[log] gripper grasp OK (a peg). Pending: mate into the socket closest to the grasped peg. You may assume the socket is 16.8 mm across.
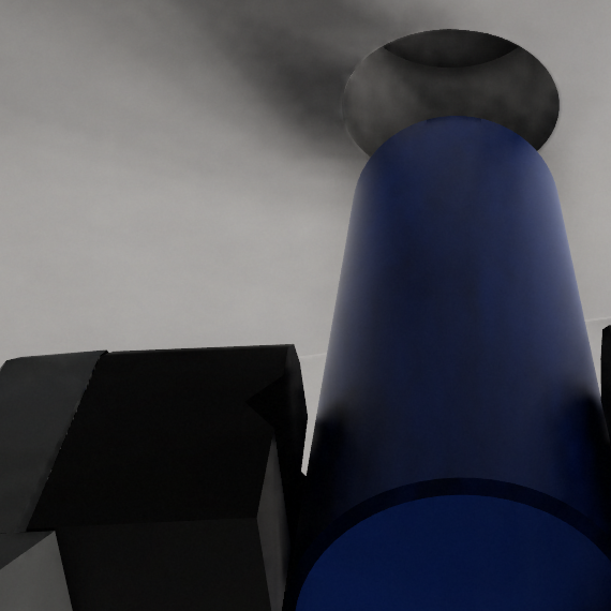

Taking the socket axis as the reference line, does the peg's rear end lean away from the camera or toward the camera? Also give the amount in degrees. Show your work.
If it were straight, the peg would be seen about 50° from end-on
It's seen about 23° from end-on
Its rear end leans 50 - 23 = 27° toward the camera, so its leading end points away from the camera
Answer: 27° toward

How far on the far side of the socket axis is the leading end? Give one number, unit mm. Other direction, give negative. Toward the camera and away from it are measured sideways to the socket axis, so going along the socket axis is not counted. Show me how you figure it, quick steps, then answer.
Leading end at [455, 211], socket at [449, 111]
Gap along the axis ≈ 6.3 mm
Pushed straight in, it lands at [455, 152]
Its miss has a component of 41.3 px away from the camera
Scale that way ≈ 8.62 px/mm
Offset = 41.3 / 8.62 = 4.8 mm
Answer: +4.8

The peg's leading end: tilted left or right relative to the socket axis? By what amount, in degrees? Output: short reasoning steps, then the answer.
Leading end at [455, 211]
30 mm back along its center line: [459, 412]
If it were straight, that would be at [455, 571]
The difference has a component of 3.0 px right
At about 16.51 px/mm, that's 3.0 / 16.51 = 0.2 mm
Its rear end leans asin(0.2 / 30) = 0° that way
Answer: 0°
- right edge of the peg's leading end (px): [559, 211]
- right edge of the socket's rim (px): [558, 110]
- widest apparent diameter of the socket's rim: 215 px
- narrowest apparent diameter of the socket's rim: 151 px
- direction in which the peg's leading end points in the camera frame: [0.05, -0.39, 0.92]
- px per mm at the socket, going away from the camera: 8.9
